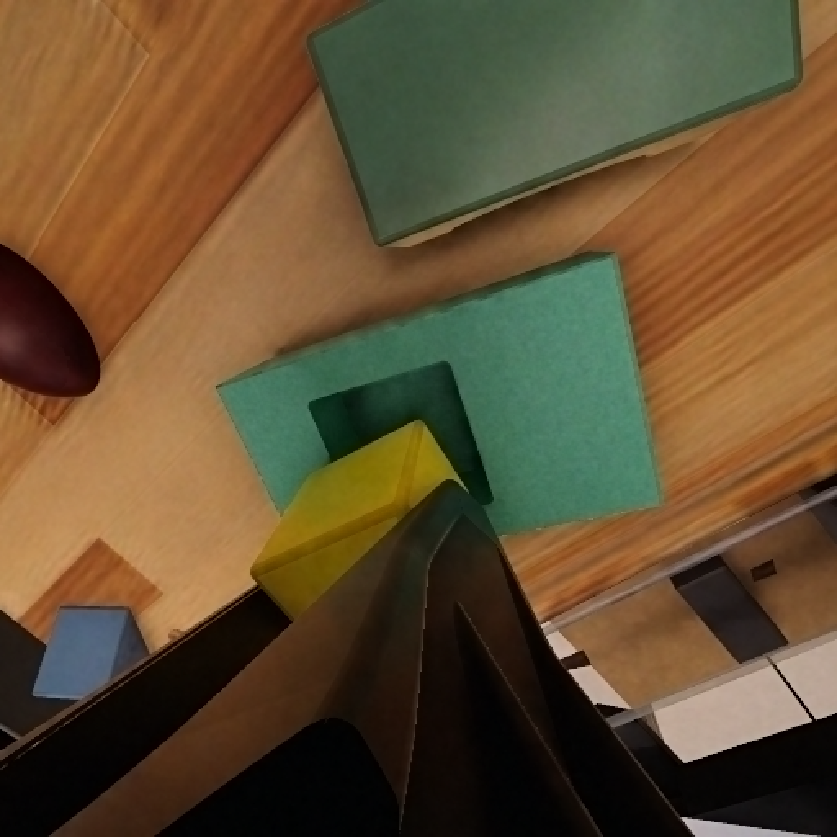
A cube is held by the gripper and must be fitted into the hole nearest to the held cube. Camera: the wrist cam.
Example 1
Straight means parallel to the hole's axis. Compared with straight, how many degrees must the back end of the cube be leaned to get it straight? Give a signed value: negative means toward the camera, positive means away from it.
-2°
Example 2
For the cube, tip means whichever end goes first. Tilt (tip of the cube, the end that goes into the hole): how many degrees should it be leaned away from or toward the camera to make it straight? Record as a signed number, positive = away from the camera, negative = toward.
2°
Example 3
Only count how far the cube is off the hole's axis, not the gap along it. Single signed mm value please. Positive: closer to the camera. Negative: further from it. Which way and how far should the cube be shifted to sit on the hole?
9.7
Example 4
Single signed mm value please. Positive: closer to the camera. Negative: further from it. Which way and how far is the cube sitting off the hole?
-9.7
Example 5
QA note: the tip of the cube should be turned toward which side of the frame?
Right
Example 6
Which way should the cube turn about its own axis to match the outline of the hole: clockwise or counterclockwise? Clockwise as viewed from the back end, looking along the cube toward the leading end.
Clockwise
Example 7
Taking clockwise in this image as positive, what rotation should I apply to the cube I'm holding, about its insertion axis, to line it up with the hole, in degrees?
+12°
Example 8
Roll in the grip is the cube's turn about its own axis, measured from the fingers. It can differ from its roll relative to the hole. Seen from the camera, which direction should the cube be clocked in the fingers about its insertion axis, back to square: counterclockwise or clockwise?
counterclockwise
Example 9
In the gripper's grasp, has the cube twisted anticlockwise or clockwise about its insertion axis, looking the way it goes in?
Clockwise
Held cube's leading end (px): (400, 501)
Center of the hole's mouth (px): (401, 453)
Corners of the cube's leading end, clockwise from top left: (306, 474), (421, 414), (494, 527), (382, 572)
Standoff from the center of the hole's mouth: 2.0 mm
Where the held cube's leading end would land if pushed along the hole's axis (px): (402, 496)
